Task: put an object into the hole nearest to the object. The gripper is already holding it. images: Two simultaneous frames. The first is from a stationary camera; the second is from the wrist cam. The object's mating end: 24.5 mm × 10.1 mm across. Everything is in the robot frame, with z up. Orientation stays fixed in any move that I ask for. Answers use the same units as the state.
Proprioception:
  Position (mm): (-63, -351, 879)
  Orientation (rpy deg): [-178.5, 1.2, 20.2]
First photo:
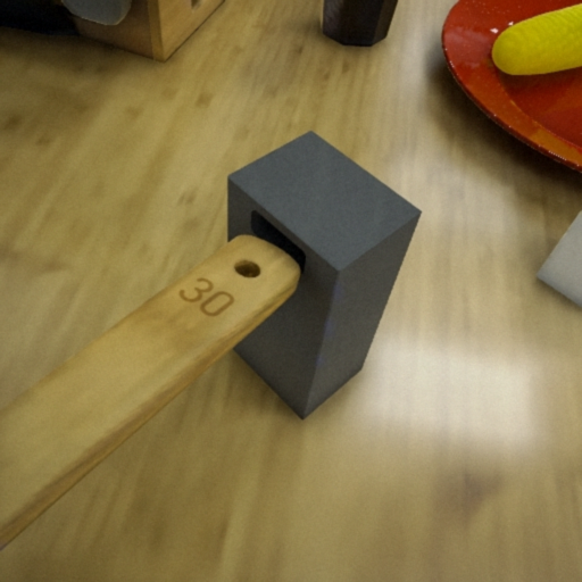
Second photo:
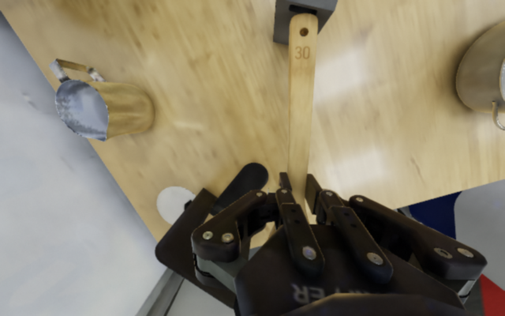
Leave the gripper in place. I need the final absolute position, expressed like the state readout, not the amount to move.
(-63, -351, 879)
